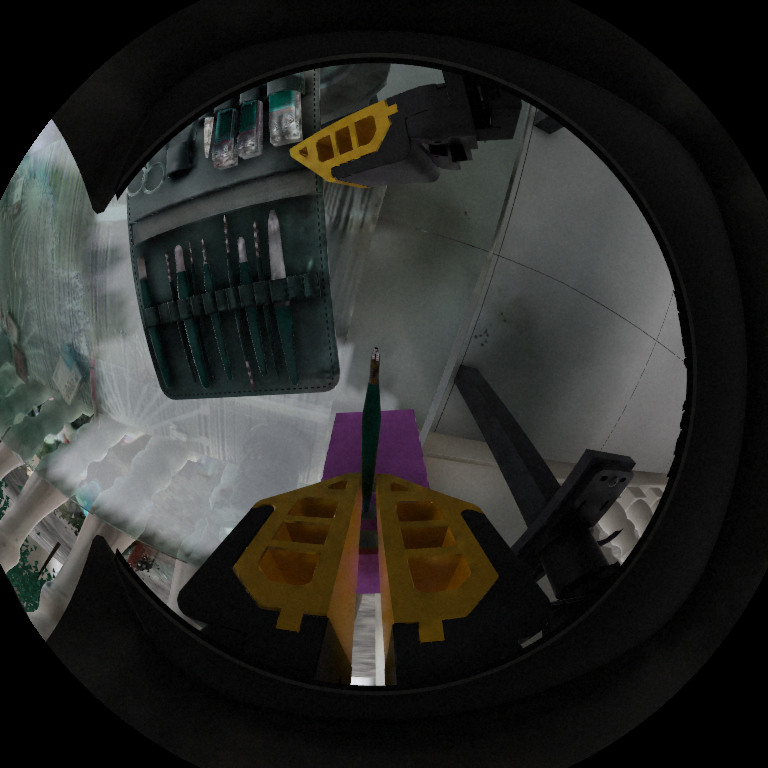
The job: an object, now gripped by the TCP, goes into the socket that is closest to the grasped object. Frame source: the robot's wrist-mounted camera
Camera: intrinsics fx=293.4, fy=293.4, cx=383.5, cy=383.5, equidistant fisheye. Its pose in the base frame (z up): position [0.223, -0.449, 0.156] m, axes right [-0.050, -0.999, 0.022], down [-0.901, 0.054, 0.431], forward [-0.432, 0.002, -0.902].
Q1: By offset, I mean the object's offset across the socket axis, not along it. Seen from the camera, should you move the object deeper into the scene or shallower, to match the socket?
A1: Deeper
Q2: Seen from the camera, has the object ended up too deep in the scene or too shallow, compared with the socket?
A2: Too shallow
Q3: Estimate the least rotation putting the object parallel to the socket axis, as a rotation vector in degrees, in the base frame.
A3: [0, 13, 7]
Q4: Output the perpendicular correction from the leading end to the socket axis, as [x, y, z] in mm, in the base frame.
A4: [0.0, -0.2, -1.9]
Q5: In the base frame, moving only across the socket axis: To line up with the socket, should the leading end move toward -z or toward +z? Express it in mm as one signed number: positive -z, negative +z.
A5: +2
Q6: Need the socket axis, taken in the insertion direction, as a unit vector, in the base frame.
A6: [-1.00, 0.00, 0.00]
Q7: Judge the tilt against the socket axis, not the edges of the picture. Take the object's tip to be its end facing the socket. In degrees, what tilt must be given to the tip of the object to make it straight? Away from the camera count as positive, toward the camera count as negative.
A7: -14°
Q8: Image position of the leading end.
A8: (365, 511)
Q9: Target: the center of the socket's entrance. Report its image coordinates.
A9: (367, 511)
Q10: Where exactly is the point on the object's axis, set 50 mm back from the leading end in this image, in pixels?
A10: (371, 426)
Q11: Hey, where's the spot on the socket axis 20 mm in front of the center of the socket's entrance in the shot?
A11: (362, 476)
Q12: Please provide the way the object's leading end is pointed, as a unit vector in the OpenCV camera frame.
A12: [-0.08, 0.78, 0.63]
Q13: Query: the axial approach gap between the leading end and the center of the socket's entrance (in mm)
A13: 2 mm
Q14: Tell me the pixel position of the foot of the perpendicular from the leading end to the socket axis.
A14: (366, 507)
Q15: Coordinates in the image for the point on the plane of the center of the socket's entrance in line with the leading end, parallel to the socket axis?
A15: (366, 514)
